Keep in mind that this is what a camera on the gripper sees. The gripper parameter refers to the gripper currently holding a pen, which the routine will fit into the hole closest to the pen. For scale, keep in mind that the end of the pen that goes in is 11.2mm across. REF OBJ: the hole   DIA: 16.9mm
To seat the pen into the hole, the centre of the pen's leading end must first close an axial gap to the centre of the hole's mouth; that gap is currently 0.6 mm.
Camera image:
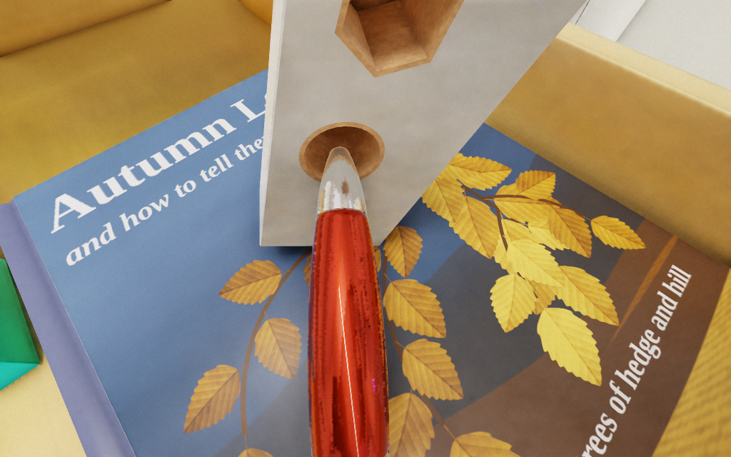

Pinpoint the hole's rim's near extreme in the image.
(337, 127)
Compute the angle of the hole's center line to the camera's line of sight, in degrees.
47°
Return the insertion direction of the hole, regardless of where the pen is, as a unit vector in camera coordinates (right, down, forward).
[-0.18, -0.86, 0.47]
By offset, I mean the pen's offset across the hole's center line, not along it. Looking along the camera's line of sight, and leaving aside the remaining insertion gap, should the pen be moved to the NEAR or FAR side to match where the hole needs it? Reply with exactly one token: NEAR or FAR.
FAR
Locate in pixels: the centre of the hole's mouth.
(342, 157)
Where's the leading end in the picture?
(339, 151)
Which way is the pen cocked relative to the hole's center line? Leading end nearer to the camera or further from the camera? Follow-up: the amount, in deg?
Nearer, 11°
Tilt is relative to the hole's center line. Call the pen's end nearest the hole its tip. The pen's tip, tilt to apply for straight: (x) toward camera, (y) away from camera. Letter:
y
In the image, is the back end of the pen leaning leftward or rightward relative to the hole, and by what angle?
Leftward, 7°
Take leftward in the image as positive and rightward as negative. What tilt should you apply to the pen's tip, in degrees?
7°
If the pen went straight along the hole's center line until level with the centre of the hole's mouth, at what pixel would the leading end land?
(339, 149)
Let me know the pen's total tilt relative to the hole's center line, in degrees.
13°
